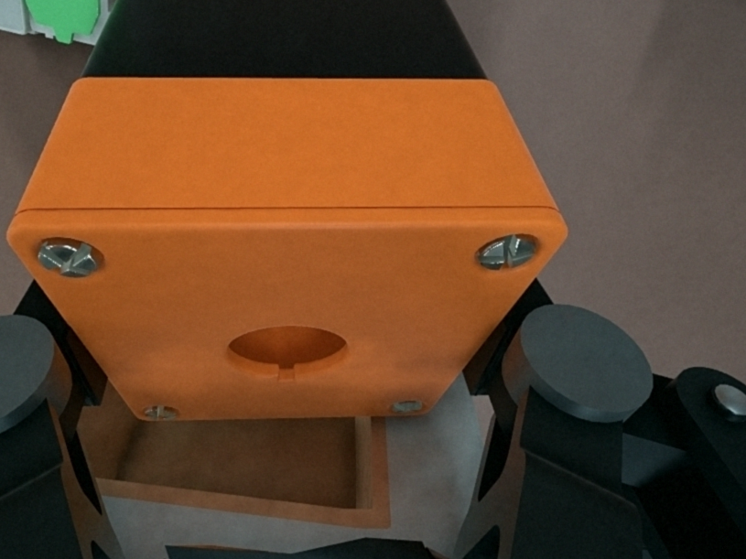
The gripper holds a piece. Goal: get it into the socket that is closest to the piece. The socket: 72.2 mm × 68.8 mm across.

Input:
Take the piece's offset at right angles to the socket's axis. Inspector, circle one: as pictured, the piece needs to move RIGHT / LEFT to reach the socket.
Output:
Left
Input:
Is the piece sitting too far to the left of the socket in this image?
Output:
No
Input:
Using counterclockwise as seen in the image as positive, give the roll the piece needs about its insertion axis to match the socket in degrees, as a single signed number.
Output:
-9
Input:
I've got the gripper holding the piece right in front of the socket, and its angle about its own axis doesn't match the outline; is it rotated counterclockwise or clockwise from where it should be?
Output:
It's rotated 9° counterclockwise from where it should be.
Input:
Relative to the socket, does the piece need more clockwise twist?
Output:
Yes.
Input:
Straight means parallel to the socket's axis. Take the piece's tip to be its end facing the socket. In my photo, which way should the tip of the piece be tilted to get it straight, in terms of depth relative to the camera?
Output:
Toward the camera
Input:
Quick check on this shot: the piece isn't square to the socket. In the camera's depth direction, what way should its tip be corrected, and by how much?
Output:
Toward the camera, 17°
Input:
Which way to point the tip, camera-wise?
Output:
Toward the camera.
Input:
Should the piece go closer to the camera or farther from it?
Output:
Closer
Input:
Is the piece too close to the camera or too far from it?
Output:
Too far
